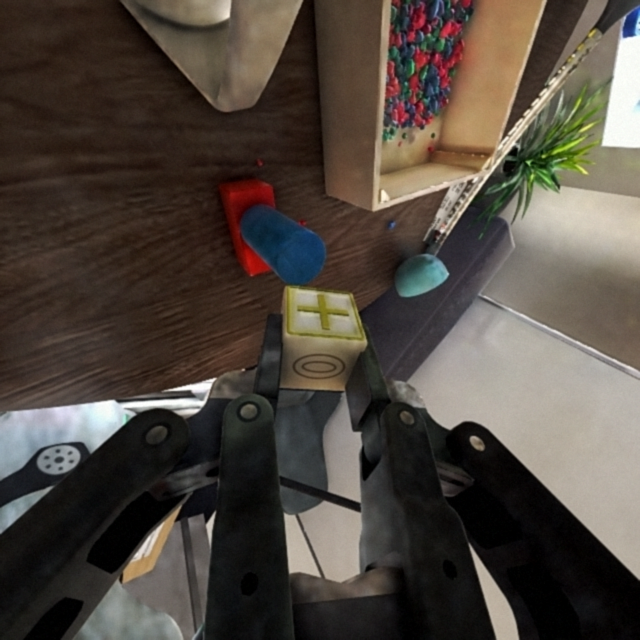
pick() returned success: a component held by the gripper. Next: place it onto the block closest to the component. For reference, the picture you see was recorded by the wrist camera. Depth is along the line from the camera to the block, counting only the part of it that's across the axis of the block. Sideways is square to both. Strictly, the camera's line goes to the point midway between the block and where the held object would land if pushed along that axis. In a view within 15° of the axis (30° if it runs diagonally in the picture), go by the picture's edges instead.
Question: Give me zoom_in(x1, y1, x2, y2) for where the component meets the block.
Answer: zoom_in(230, 200, 440, 410)
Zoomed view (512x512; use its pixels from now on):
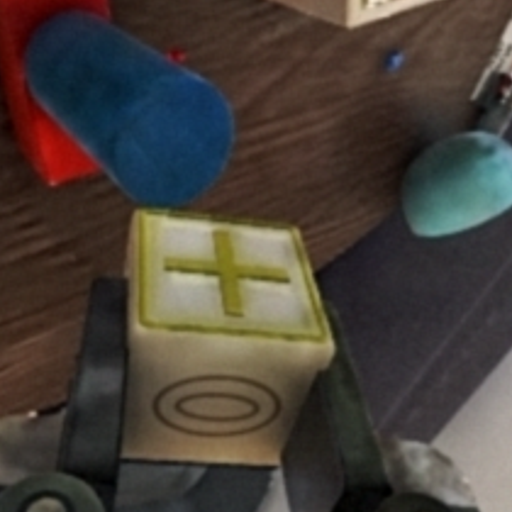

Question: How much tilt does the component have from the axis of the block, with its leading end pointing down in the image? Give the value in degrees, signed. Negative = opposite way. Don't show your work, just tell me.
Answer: -22

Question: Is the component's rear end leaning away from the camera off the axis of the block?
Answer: No

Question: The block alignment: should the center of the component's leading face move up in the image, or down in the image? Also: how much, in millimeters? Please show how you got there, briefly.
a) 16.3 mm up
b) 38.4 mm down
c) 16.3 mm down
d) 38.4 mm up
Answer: Leading end at (202, 280), block at (177, 147)
Gap along the axis ≈ 28.6 mm
Pushed straight on, it lands at (137, 212)
Its miss has a component of 75.4 px down in the image
Scale that way ≈ 4.63 px/mm
Offset = 75.4 / 4.63 = 16.3 mm
Answer: a

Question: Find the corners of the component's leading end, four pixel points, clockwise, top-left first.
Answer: (133, 199), (300, 222), (258, 345), (116, 331)

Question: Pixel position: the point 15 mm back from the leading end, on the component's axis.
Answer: (206, 336)

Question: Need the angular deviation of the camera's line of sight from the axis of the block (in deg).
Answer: 36

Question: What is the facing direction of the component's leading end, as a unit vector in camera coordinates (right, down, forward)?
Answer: [-0.07, -0.65, 0.76]
